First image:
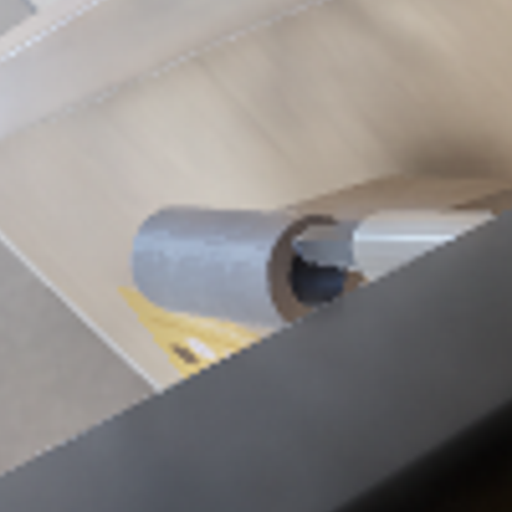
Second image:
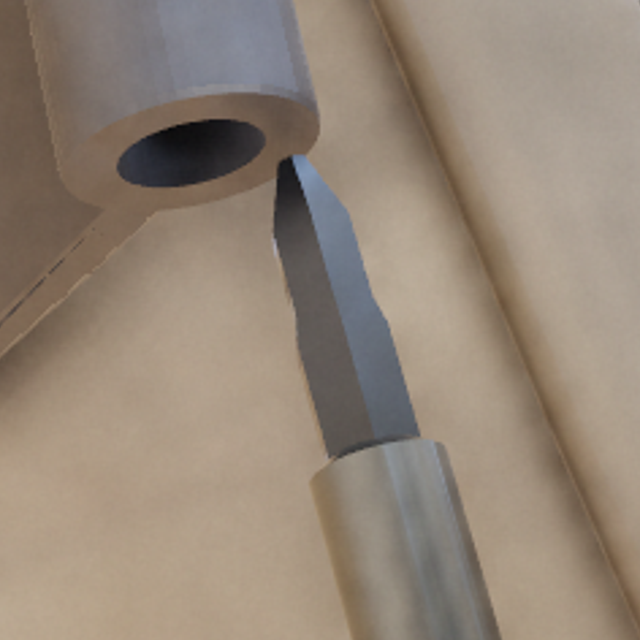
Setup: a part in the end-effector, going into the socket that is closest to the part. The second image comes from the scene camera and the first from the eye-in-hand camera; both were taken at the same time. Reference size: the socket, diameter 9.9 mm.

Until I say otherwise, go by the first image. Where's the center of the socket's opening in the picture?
(317, 274)

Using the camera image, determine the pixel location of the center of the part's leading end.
(298, 244)

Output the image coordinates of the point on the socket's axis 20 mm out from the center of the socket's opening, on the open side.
(398, 283)

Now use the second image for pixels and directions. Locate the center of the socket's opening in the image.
(191, 154)

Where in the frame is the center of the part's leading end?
(291, 161)

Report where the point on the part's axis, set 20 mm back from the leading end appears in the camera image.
(370, 443)

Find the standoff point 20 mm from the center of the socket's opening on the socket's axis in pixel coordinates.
(252, 438)

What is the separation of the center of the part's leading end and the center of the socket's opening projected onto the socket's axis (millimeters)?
1.8

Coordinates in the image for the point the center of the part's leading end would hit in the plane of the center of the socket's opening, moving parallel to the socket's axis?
(285, 136)

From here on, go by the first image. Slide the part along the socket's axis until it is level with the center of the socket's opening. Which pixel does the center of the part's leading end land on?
(292, 243)

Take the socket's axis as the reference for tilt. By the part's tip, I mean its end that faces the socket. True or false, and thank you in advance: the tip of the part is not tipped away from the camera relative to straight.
False

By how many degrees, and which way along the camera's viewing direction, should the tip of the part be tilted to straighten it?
2.3° toward the camera

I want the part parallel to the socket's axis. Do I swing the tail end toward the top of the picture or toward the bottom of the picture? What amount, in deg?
1.3 deg down

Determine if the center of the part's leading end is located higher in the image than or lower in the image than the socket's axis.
higher

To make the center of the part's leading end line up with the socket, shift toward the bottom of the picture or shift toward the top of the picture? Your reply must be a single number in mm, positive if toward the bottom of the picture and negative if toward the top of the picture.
4.1

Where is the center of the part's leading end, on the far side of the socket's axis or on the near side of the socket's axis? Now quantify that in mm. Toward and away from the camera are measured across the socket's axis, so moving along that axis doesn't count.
4.8 mm to the near side

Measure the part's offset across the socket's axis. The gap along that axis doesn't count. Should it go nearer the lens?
No
